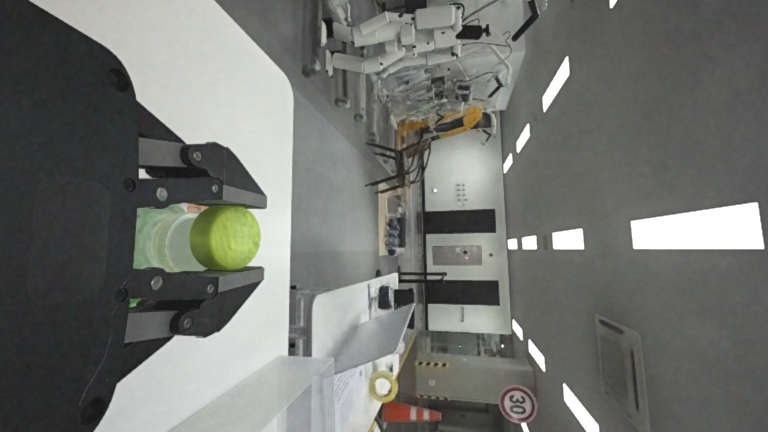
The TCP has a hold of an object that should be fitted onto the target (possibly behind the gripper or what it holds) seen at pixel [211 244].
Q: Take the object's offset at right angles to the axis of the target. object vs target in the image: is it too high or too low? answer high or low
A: high
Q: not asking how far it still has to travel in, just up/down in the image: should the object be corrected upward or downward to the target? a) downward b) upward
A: a
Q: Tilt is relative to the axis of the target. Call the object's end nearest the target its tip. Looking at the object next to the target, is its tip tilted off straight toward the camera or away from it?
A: Its tip is tilted off away from the camera.
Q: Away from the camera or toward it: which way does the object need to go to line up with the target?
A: toward
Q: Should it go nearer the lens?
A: Yes
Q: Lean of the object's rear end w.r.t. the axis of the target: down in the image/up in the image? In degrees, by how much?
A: 1° down
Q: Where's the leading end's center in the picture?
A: [220, 237]
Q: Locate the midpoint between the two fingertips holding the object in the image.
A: [240, 237]
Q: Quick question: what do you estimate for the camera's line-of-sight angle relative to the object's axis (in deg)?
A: 39
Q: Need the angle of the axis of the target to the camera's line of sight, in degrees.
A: 48
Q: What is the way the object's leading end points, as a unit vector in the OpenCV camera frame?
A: [-0.92, 0.03, 0.38]
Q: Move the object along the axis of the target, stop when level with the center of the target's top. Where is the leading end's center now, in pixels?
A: [215, 237]
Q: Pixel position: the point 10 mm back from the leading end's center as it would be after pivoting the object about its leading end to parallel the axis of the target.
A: [238, 237]
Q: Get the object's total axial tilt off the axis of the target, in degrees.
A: 10
